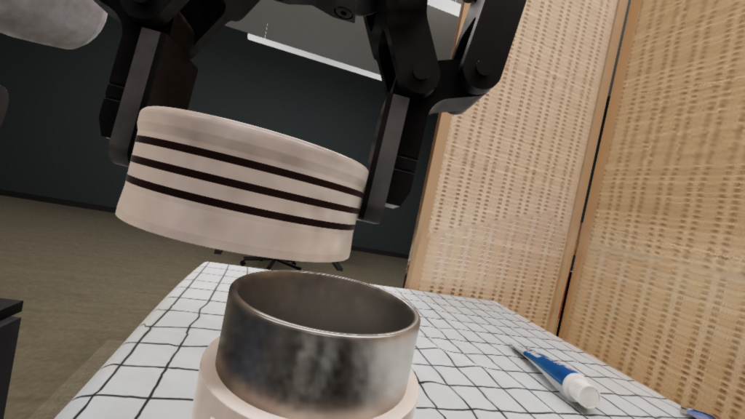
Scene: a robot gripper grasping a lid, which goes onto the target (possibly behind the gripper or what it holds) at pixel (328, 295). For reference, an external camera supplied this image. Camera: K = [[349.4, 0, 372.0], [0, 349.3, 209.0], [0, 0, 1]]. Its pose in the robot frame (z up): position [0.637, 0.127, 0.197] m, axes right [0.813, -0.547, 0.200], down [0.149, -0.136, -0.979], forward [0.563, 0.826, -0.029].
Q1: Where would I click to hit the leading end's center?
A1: (245, 232)

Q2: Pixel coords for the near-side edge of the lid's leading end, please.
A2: (221, 250)

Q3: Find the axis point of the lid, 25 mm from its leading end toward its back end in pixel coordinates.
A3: (264, 150)

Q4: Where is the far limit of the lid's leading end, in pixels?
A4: (258, 223)

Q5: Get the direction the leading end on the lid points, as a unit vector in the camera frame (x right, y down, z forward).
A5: [-0.23, 0.97, 0.00]

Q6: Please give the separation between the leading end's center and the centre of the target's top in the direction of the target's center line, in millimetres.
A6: 13.2 mm

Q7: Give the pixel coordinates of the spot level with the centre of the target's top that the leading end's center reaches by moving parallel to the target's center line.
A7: (236, 276)

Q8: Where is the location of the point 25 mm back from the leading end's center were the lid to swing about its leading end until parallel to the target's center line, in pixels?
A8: (261, 149)

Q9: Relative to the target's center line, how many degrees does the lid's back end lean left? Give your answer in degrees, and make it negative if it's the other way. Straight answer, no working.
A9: -2

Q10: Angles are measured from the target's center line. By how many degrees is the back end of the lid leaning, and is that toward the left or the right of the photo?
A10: 2°, toward the right.

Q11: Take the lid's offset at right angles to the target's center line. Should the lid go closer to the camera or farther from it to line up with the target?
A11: Closer

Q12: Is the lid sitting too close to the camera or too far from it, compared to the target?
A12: Too far

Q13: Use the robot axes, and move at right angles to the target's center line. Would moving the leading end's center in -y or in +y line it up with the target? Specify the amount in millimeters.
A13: -y, 16.3 mm

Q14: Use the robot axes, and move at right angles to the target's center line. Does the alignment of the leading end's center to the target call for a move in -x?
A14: No

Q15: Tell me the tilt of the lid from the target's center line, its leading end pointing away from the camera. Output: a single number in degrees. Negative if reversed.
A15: -1

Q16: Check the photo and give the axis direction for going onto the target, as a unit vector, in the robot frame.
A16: [0.00, 0.00, -1.00]

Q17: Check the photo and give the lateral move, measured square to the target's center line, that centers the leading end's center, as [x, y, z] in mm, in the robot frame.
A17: [22.7, -16.3, 0.0]
